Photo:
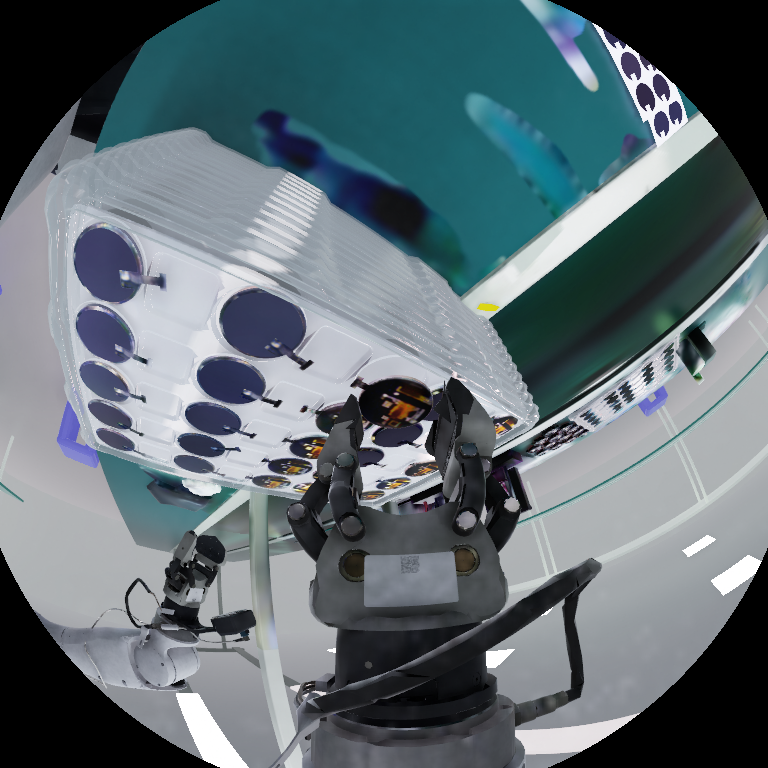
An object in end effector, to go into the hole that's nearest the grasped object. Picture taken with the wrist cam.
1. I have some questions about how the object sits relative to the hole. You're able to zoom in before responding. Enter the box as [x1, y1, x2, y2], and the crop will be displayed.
[280, 320, 430, 470]
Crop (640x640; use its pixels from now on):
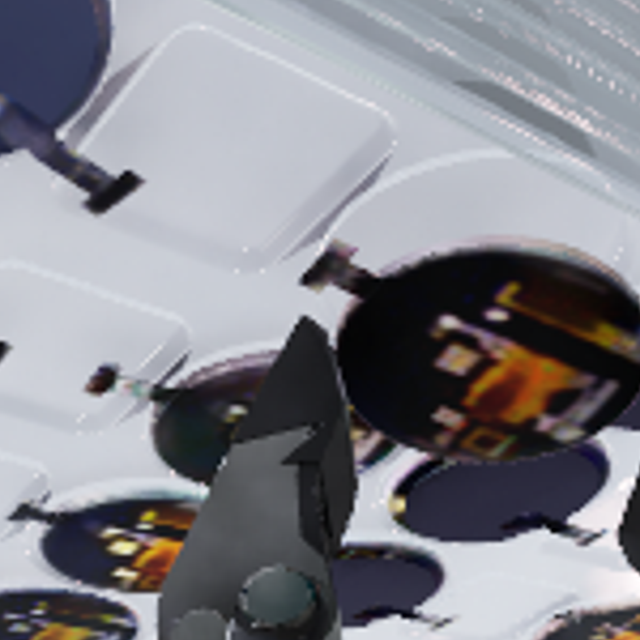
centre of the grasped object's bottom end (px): (493, 350)
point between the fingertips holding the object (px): (493, 345)
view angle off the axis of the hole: 53 degrees
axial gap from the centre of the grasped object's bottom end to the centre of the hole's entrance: 14.9 mm
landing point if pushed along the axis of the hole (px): (475, 269)

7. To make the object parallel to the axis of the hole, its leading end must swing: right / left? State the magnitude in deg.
7 degrees left

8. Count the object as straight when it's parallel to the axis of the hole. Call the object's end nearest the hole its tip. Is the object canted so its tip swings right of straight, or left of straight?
Right

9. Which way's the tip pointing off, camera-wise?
Away from the camera.

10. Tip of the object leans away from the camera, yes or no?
Yes

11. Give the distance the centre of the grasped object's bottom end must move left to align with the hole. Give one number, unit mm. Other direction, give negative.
-0.1
